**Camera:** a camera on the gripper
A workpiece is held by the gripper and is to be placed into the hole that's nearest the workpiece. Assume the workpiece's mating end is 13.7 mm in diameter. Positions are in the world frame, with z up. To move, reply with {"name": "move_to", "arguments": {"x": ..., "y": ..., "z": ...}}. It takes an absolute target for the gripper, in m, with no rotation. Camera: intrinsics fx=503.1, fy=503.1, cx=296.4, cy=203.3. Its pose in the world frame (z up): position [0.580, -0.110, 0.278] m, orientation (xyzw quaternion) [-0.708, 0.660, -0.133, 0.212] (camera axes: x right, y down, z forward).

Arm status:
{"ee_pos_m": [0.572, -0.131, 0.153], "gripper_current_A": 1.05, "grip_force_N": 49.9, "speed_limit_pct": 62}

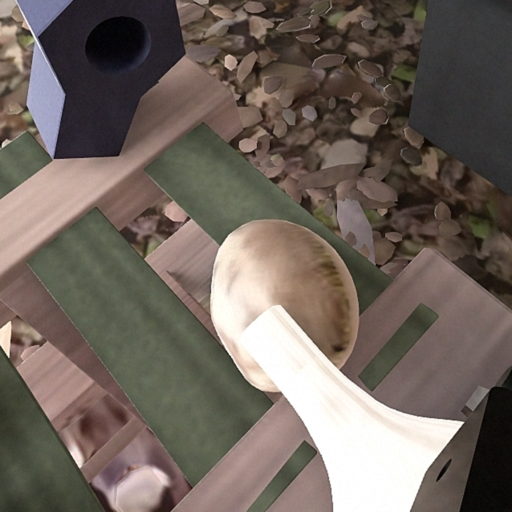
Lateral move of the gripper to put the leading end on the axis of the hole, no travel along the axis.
{"name": "move_to", "arguments": {"x": 0.576, "y": -0.136, "z": 0.156}}

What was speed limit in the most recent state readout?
62%
